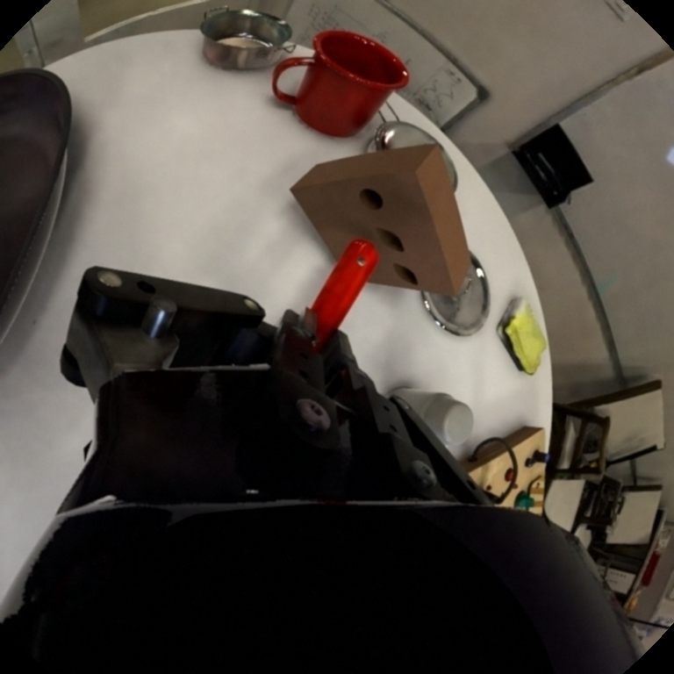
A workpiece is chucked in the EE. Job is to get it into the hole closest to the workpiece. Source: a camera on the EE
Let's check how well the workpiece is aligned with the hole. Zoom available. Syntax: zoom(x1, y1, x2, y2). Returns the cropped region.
zoom(260, 210, 440, 390)
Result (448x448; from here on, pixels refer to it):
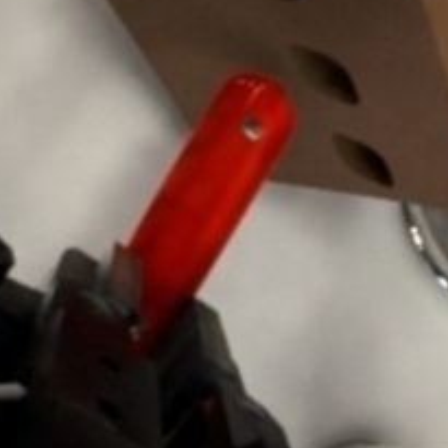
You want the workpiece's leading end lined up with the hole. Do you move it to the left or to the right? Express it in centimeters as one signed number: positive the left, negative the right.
-0.86
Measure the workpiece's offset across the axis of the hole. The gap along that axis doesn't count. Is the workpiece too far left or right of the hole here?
left
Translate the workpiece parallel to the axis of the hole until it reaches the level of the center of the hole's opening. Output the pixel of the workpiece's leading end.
(292, 58)
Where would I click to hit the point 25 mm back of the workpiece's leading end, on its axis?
(223, 165)
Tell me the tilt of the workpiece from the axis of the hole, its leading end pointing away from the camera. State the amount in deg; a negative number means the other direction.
-1
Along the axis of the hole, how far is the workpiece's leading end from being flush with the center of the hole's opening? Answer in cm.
0.97 cm
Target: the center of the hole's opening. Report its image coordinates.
(324, 75)
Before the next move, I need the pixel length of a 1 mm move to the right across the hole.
4.3
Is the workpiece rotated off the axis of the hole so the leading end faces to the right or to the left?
Left
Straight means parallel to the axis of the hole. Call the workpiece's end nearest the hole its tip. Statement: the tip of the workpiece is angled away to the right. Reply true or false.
false
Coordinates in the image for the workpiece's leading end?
(273, 84)
